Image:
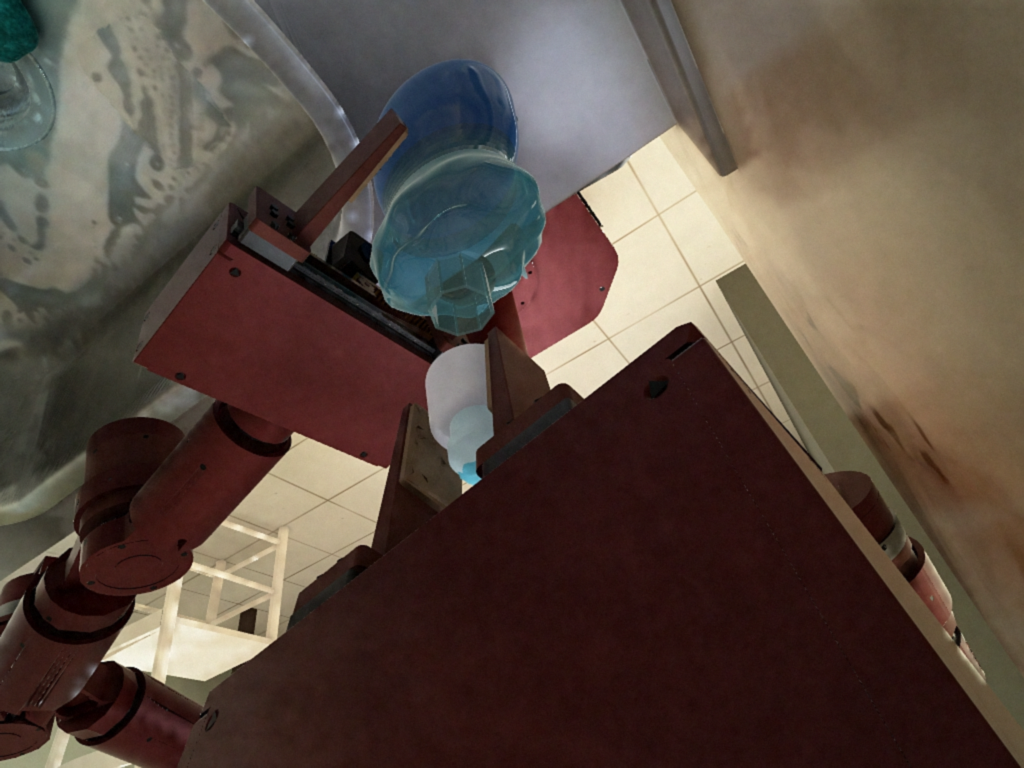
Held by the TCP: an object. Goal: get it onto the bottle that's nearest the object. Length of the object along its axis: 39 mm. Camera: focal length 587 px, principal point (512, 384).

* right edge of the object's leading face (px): (516, 373)
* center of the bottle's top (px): (461, 311)
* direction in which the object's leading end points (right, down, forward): [-0.17, -0.62, 0.77]
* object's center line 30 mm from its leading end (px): (482, 442)
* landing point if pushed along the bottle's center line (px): (460, 310)
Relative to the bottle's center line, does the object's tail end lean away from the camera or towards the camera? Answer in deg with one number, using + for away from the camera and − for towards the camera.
-9.0
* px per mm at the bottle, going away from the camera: 2.0
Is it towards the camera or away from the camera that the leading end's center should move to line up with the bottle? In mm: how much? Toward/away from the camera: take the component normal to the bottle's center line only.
away, 0.4 mm
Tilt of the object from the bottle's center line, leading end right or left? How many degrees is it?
left, 1.4 degrees
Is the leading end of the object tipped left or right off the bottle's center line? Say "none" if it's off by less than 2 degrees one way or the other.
none
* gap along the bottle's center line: 36.8 mm
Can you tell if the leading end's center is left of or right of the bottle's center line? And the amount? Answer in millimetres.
left, 0.4 mm
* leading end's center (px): (471, 381)
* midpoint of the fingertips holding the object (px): (473, 391)
